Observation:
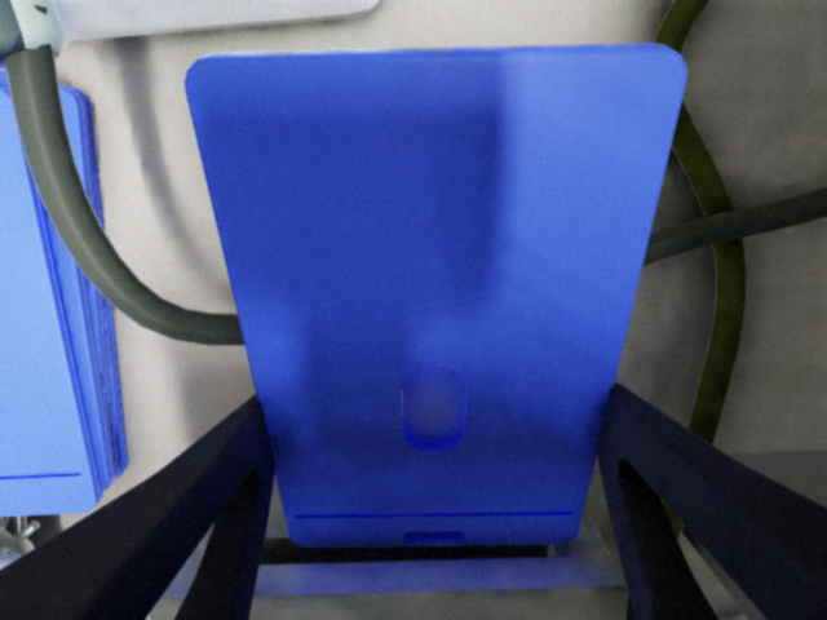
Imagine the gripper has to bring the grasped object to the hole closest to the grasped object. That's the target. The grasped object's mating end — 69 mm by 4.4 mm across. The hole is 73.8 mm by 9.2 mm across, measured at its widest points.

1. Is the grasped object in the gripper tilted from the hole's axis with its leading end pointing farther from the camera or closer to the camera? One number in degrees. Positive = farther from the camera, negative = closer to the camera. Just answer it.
19
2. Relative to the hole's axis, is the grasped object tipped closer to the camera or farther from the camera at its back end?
closer
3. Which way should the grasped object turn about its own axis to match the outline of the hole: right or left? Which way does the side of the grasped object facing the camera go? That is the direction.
right
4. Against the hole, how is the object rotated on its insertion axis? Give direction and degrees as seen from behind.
Clockwise 2°
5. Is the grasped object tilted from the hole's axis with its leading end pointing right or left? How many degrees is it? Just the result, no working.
0 deg
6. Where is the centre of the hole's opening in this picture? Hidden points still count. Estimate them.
(404, 547)
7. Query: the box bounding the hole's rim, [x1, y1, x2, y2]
[248, 531, 557, 564]
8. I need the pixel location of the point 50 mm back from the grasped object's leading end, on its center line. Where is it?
(433, 385)
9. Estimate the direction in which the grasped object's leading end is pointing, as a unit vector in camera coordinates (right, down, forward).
[0.02, 0.83, 0.56]
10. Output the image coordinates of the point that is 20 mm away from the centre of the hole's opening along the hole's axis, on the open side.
(402, 475)
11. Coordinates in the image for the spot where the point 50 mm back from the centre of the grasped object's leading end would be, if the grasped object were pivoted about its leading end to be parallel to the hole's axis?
(433, 345)
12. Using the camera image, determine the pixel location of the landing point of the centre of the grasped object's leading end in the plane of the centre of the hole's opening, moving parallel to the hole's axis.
(433, 548)
